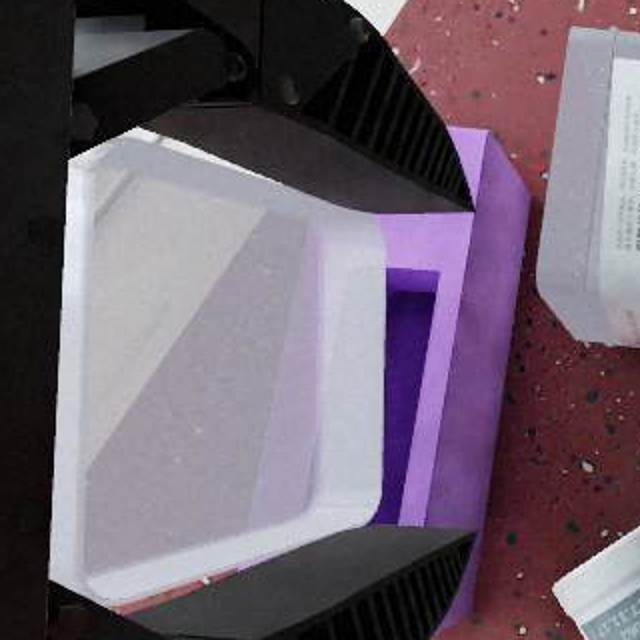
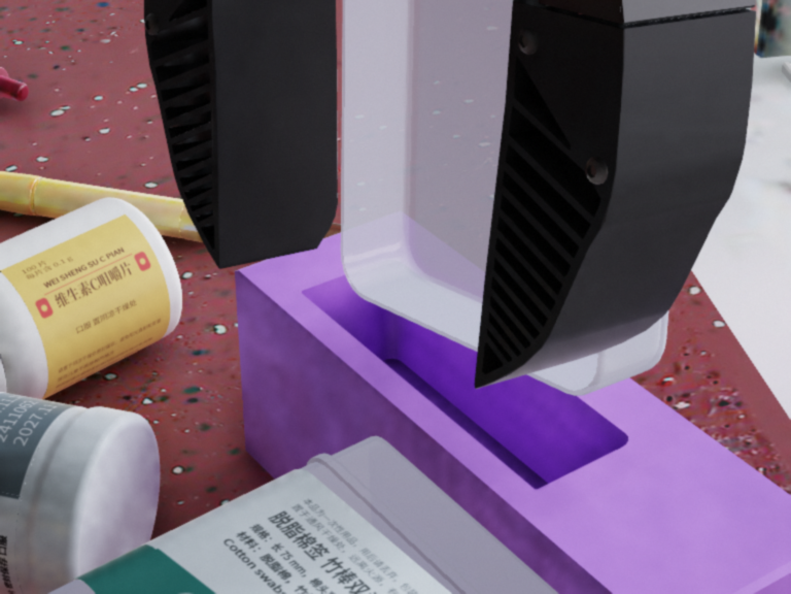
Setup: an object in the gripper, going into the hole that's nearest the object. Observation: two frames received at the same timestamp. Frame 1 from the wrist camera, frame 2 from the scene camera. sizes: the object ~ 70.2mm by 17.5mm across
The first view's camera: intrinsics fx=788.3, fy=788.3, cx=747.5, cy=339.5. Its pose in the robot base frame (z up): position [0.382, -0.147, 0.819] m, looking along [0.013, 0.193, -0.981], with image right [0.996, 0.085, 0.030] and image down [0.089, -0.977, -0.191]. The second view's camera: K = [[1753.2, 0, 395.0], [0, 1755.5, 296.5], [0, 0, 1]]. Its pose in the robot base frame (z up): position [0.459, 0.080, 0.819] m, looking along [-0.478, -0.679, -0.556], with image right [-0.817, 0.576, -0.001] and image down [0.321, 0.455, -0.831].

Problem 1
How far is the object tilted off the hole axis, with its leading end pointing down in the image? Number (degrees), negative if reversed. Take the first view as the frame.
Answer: -11.0
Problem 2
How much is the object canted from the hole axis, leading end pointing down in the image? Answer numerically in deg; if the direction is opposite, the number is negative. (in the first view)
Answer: -11.0
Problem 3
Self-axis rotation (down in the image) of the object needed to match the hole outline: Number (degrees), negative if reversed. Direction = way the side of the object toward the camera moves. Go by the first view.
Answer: 4.3
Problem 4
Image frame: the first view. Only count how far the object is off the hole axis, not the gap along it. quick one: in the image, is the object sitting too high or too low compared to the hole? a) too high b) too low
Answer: a
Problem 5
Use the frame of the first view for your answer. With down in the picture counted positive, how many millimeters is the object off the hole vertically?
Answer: -9 mm
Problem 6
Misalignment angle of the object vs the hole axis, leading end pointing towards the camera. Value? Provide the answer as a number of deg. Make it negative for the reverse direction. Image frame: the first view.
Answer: 6.4
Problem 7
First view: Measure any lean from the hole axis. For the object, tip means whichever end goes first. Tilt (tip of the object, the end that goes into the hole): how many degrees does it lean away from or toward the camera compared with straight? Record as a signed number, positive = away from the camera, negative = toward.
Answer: -6.4°
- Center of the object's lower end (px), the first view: (350, 368)
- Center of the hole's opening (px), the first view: (368, 415)
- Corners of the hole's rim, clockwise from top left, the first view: (349, 263), (440, 271), (389, 578), (290, 570)
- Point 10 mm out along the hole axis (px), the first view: (349, 410)
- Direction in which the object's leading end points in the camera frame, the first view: [0.13, 0.04, 0.99]
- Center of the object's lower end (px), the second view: (493, 333)
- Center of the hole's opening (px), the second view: (457, 362)
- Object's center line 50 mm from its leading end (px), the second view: (505, 66)
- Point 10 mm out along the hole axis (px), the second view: (458, 318)
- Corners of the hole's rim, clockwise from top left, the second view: (299, 291), (393, 256), (636, 441), (535, 489)
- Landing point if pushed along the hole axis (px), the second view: (491, 385)
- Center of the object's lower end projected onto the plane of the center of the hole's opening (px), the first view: (372, 375)
